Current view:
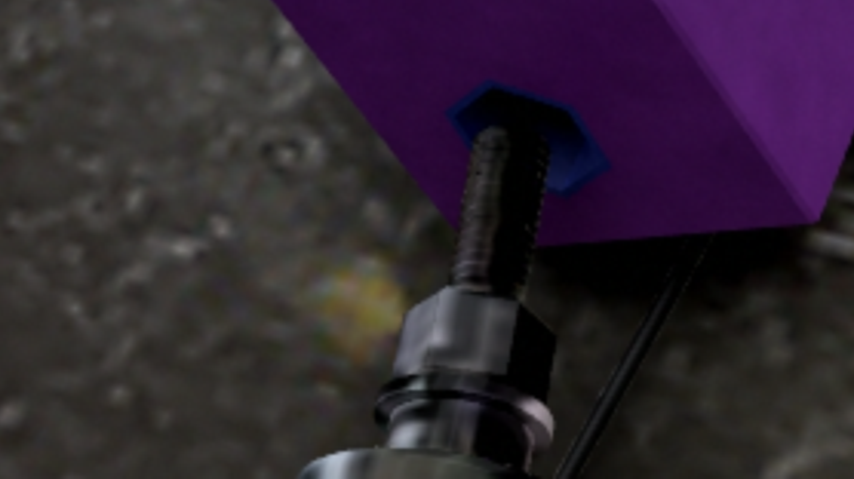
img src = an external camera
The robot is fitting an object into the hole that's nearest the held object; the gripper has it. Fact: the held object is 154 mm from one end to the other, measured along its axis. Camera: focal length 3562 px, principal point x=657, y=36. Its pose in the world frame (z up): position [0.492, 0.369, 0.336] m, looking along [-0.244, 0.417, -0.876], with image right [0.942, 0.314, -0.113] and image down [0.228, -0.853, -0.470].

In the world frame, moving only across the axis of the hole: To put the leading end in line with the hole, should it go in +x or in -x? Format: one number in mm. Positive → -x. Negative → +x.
-0.4
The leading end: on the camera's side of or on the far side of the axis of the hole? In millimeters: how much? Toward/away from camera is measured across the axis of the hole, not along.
camera's side, 2.2 mm
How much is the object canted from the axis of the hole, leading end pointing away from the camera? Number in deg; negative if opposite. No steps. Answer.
-5
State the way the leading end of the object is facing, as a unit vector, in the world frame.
[-0.19, 0.98, -0.05]
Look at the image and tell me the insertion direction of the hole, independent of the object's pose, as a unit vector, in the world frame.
[0.00, 0.98, -0.22]
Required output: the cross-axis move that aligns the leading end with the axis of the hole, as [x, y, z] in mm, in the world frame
[0.4, -0.5, -2.5]
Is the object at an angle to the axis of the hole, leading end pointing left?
yes
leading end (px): x=513, y=138
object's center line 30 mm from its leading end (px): x=462, y=425
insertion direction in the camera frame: [0.33, -0.73, 0.60]
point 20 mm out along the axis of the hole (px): x=451, y=300
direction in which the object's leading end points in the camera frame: [0.14, -0.86, 0.50]
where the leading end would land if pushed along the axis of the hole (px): x=521, y=122
